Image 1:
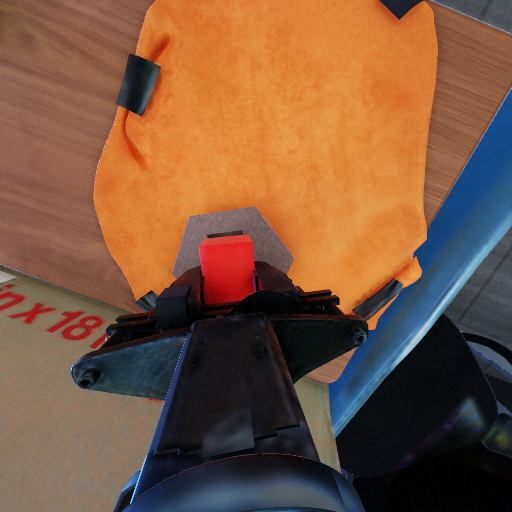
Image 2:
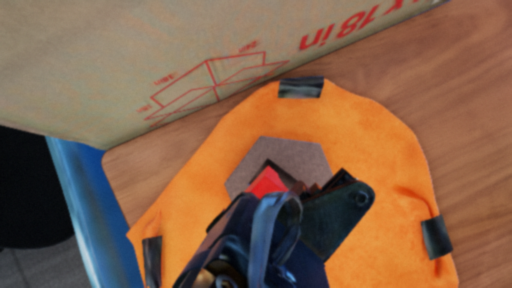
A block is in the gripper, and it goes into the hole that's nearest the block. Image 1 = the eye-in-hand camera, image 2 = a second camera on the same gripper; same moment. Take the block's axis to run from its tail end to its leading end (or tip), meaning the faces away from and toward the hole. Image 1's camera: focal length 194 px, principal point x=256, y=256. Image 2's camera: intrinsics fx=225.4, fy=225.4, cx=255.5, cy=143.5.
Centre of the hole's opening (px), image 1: x=230, y=266
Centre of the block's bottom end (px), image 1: x=231, y=276
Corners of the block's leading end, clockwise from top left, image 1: x=205, y=238, x=248, y=234, x=254, y=310, x=216, y=315
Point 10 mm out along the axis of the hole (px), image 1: x=228, y=270
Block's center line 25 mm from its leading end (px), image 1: x=231, y=291
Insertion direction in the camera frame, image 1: [0.07, -0.23, 0.97]
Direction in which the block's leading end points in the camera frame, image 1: [-0.12, -0.23, 0.96]
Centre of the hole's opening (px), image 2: x=283, y=191
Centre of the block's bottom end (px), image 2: x=284, y=203
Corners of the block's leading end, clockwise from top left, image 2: x=268, y=165, x=326, y=215, x=299, y=241, x=243, y=192
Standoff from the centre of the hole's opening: 25.8 mm
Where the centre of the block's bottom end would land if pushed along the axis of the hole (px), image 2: x=279, y=196
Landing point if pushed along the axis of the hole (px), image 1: x=237, y=266
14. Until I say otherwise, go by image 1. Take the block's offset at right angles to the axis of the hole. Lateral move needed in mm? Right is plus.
-5.8 mm
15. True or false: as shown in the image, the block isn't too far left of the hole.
True
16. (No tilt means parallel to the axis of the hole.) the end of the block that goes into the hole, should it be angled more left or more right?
right
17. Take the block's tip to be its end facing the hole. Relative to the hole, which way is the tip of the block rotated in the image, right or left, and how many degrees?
Left, 10.9 degrees
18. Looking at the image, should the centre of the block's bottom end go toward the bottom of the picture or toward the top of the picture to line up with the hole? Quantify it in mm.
Down, 0.5 mm
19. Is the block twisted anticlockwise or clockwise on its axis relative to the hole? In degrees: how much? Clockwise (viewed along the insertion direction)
Clockwise, 3.9°
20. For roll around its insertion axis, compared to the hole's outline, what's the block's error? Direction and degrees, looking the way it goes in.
Clockwise 3.9°
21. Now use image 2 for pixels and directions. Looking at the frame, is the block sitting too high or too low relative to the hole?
Too low
